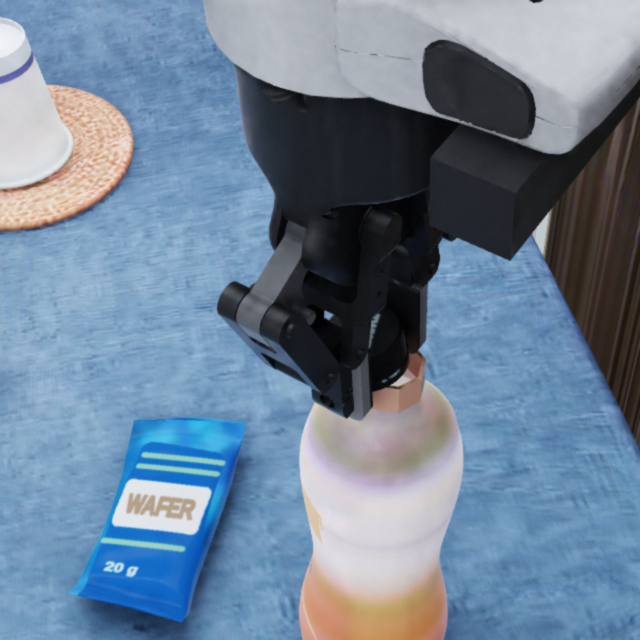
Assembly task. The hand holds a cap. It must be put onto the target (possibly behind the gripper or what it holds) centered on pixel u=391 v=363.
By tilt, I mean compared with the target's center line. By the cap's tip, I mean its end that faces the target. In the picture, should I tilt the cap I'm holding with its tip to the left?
Yes
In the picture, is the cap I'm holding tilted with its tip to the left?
No
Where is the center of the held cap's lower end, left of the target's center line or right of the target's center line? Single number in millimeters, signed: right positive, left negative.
-9.2
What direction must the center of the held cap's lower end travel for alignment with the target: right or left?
right
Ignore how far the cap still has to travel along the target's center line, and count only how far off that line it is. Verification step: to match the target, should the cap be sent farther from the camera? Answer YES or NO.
YES
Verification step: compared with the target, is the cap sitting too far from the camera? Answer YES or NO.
NO
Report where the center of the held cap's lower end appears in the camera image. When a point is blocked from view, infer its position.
(367, 361)
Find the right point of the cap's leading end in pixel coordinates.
(410, 357)
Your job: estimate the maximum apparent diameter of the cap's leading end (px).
85 px
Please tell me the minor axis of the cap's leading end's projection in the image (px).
60 px
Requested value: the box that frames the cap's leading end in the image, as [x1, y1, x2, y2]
[326, 330, 409, 392]
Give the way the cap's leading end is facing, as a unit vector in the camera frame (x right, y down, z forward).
[0.19, 0.71, 0.68]
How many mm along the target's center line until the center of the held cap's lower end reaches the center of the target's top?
3.7 mm
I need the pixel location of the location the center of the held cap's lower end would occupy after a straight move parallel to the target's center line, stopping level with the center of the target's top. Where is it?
(367, 367)
